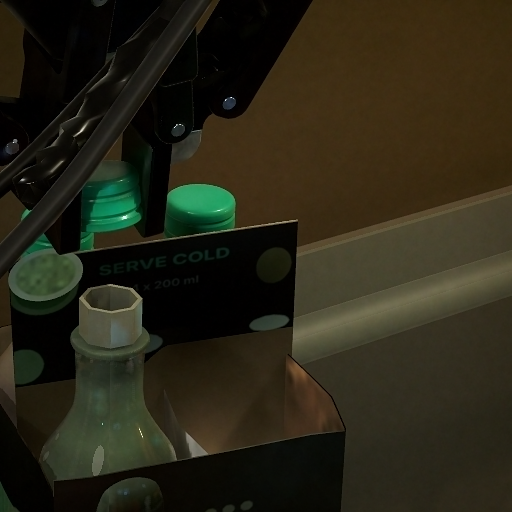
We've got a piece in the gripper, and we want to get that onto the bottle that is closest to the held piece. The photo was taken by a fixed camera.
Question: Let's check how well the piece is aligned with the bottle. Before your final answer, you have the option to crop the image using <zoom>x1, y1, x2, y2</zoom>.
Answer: <zoom>0, 110, 250, 360</zoom>
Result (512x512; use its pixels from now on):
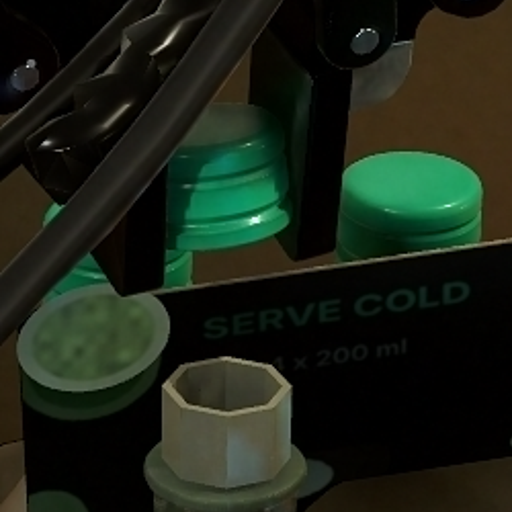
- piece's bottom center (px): (211, 224)
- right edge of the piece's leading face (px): (292, 217)
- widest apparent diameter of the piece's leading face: 162 px
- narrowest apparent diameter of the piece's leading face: 52 px
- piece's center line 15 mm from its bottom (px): (202, 135)
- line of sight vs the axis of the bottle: 62.3°
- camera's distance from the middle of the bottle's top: 68.5 cm
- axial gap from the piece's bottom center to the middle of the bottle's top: 27.3 mm
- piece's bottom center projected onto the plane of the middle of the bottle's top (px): (209, 375)
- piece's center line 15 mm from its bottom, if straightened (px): (213, 138)
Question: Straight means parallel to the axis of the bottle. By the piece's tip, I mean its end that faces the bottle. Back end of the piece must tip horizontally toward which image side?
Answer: Right
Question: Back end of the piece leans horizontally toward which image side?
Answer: Left
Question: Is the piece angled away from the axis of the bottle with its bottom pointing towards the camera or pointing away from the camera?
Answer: towards
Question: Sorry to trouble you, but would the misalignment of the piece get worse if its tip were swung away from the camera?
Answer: No
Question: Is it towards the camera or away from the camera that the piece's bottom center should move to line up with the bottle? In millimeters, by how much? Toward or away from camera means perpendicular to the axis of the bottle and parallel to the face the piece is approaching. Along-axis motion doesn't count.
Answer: towards, 3.5 mm
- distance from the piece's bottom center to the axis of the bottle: 4.5 mm
